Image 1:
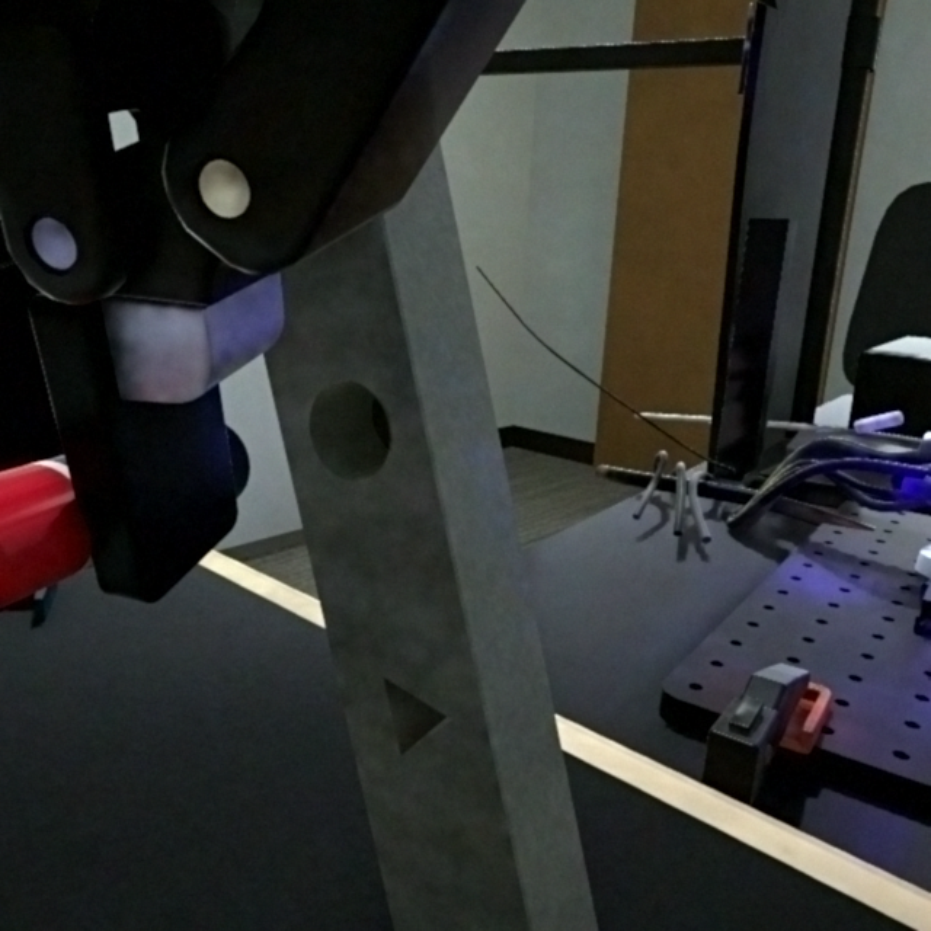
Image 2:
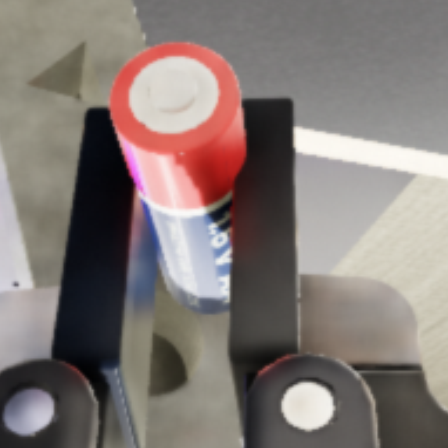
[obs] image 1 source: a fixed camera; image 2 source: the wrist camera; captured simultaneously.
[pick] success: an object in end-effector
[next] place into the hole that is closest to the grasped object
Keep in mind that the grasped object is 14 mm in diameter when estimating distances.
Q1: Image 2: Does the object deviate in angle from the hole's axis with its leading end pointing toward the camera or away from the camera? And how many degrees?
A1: away, 6°

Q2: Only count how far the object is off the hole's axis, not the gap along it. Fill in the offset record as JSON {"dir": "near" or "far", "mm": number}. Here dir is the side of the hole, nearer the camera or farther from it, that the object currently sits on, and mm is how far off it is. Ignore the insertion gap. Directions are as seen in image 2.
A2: {"dir": "far", "mm": 3.5}

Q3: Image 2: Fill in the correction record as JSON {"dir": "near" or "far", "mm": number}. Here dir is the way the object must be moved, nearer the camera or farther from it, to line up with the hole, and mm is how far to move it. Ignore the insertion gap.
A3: {"dir": "near", "mm": 3.5}
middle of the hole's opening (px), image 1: (348,431)
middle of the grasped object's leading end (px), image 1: (212,461)
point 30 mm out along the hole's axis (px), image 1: (224,463)
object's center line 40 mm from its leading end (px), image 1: (15,532)
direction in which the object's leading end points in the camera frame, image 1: [0.28, -0.20, 0.94]
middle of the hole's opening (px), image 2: (149,341)
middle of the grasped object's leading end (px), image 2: (211,270)
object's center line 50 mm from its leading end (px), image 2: (173,91)
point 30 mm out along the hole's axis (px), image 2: (173,268)
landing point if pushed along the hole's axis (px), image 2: (186,333)
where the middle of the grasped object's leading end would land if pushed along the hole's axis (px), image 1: (321,434)
